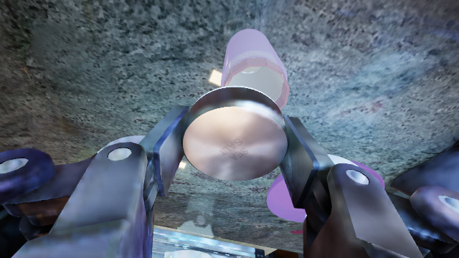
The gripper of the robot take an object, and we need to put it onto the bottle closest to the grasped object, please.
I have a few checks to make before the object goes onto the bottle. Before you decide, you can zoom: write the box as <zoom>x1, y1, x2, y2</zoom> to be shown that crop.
<zoom>140, 10, 320, 190</zoom>
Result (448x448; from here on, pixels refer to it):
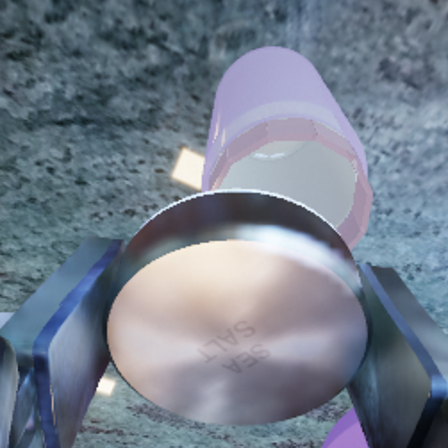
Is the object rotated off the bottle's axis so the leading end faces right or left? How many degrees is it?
0°
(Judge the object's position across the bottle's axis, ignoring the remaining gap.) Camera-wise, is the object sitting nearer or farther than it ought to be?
farther
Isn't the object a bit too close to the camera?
No
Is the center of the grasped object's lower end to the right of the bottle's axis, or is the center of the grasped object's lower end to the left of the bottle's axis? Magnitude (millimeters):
12 mm left
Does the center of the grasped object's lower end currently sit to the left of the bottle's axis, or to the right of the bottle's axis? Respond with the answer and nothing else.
Left
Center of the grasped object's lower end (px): (236, 297)
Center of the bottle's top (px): (288, 215)
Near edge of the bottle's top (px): (285, 132)
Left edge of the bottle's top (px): (206, 223)
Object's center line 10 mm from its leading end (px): (235, 334)
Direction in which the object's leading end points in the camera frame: [0.03, -0.63, 0.78]
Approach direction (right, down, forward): [0.03, -0.63, 0.78]
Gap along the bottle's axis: 27 mm
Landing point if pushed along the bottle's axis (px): (237, 226)
